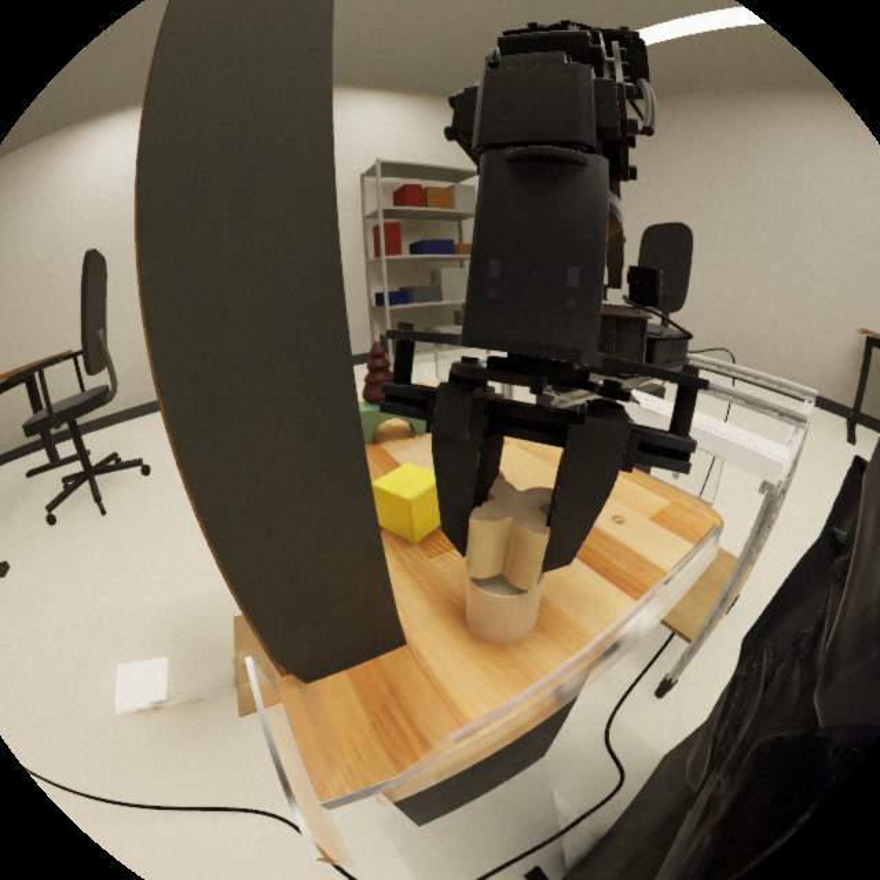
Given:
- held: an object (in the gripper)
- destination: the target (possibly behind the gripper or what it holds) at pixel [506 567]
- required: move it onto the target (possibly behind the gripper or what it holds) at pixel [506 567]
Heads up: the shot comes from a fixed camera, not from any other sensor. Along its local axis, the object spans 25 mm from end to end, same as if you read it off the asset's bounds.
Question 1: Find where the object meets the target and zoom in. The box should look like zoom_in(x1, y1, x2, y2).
zoom_in(420, 430, 600, 610)
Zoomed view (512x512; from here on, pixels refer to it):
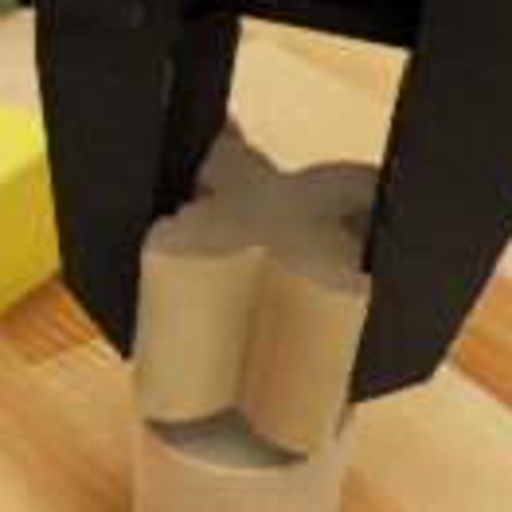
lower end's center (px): (246, 367)
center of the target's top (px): (246, 390)
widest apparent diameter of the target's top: 222 px
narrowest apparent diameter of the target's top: 153 px
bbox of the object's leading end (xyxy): [124, 285, 353, 460]
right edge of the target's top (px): (357, 395)
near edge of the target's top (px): (239, 472)
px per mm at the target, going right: 7.7
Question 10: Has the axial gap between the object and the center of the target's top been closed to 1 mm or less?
no
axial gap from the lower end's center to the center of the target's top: 6 mm
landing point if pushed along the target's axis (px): (244, 400)
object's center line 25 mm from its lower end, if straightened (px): (258, 201)
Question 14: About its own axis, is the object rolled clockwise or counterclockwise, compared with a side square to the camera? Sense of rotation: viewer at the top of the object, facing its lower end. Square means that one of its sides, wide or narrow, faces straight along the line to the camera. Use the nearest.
clockwise
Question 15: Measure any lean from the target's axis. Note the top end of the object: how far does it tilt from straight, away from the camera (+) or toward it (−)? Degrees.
-3°
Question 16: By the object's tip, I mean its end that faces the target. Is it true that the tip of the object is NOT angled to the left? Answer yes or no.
no
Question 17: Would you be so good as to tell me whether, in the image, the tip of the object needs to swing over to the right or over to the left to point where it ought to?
It needs to swing 4° over to the right.
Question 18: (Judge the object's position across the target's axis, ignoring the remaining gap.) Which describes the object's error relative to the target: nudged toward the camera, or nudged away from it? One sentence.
It's nudged toward the camera.
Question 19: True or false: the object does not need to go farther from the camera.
False
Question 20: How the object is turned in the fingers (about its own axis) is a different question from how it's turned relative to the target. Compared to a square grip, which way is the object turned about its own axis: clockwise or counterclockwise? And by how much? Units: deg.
counterclockwise, 2°
